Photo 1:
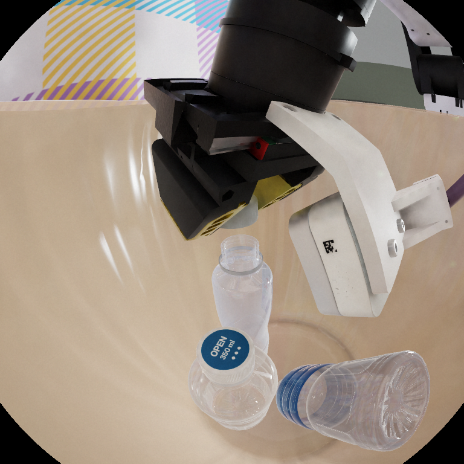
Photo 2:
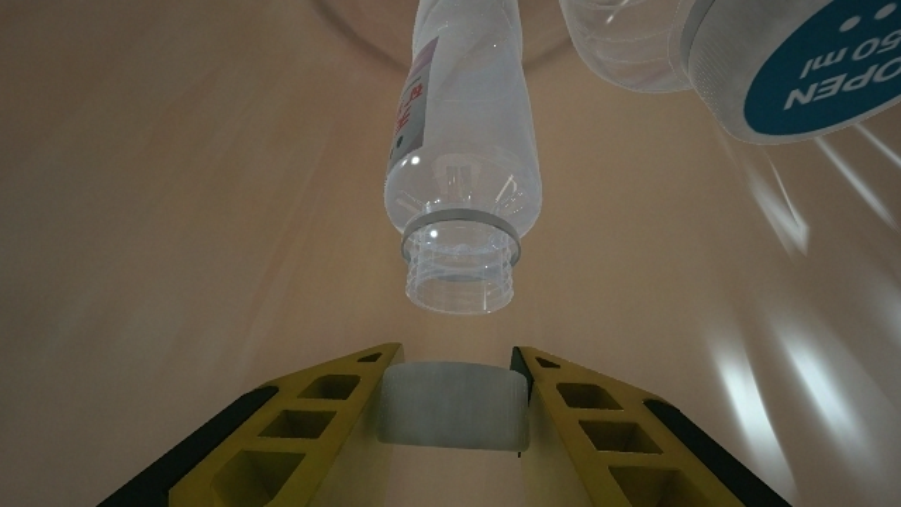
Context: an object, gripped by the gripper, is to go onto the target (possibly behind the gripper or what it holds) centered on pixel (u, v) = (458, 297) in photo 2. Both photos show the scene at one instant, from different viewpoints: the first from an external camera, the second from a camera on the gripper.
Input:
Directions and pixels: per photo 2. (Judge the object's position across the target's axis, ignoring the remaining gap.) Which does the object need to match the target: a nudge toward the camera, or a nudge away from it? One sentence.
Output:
It needs a nudge toward the camera.

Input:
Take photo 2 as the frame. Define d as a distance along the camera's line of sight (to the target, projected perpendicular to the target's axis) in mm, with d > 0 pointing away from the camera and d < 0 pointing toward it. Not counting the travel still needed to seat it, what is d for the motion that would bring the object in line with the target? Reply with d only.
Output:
-5
